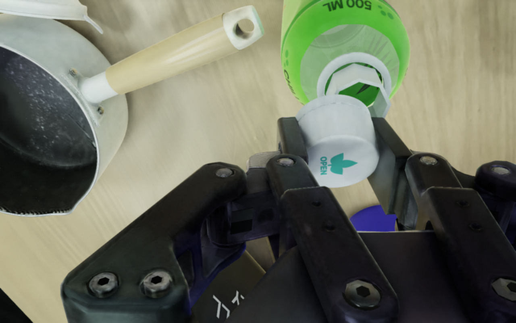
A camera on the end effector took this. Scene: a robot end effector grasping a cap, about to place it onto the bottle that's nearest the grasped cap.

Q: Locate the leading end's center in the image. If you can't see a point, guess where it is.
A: (331, 122)
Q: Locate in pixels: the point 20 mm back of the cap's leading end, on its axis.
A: (337, 163)
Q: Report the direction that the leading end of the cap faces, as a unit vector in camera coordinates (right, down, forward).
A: [0.00, -0.78, 0.63]
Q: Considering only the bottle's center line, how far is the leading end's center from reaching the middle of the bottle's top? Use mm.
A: 9.2 mm
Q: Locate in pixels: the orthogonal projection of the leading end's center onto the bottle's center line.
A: (362, 117)
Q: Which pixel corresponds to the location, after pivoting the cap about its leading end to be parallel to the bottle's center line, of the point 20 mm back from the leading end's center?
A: (335, 149)
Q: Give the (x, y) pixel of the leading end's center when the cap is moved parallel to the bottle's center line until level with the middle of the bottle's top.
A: (329, 112)
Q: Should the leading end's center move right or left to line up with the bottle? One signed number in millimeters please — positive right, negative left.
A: 11.8
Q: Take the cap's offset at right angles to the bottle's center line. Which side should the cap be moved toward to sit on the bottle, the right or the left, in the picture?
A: right
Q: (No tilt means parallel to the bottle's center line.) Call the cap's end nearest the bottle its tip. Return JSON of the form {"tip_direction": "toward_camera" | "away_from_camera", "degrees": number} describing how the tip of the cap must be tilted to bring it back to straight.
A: {"tip_direction": "away_from_camera", "degrees": 19}
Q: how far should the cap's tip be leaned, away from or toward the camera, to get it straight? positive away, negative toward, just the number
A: +19°
